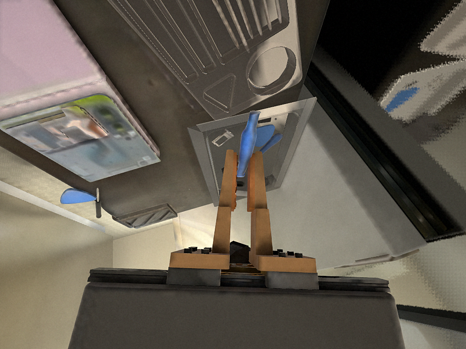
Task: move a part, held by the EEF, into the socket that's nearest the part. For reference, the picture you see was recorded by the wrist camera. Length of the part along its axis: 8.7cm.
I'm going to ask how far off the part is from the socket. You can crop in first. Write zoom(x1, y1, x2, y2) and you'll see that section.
zoom(190, 130, 290, 230)
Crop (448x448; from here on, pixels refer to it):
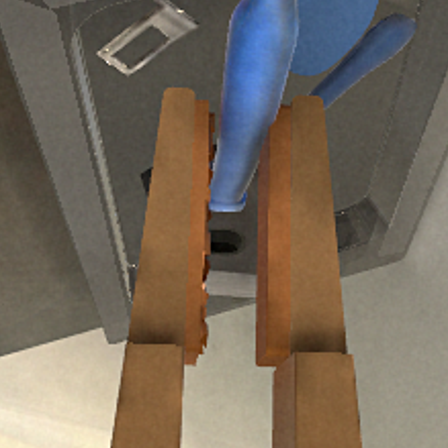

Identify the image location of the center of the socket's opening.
(221, 241)

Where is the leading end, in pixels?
(220, 207)

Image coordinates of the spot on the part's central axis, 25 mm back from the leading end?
(231, 160)

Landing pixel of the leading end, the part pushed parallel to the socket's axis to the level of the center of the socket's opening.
(211, 258)

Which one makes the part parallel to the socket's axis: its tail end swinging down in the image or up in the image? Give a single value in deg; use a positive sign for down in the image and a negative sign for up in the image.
1

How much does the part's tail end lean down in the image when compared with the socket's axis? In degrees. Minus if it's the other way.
-1

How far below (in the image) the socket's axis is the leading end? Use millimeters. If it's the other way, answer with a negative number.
4

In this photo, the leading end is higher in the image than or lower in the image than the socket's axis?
lower

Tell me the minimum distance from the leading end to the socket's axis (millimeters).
5
